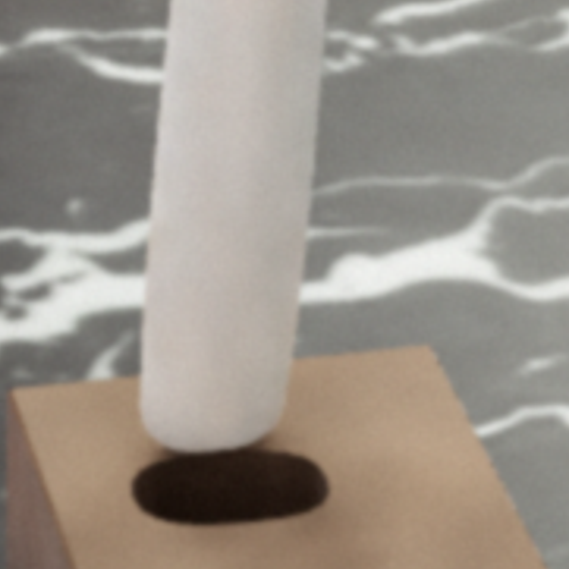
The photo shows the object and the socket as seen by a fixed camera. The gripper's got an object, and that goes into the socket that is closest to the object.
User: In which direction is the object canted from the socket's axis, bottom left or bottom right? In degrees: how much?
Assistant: Left, 2 deg

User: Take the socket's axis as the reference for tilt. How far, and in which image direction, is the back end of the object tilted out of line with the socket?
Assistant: 2° to the right

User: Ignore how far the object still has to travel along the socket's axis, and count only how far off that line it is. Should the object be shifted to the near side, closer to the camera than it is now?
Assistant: Yes

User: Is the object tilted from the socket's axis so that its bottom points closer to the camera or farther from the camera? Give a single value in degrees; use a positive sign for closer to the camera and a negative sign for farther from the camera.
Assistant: -11

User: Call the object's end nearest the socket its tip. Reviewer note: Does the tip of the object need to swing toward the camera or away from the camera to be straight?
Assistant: The tip needs to swing 11° toward the camera.
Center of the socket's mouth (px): [230, 487]
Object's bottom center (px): [208, 445]
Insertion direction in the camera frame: [-0.06, 0.86, 0.50]
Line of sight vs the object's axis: 45 deg
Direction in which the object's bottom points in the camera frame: [-0.11, 0.74, 0.66]

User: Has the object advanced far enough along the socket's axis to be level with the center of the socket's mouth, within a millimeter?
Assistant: Yes
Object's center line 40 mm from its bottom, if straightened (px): [219, 56]
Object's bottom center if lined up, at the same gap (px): [230, 484]
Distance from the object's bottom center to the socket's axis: 6.7 mm
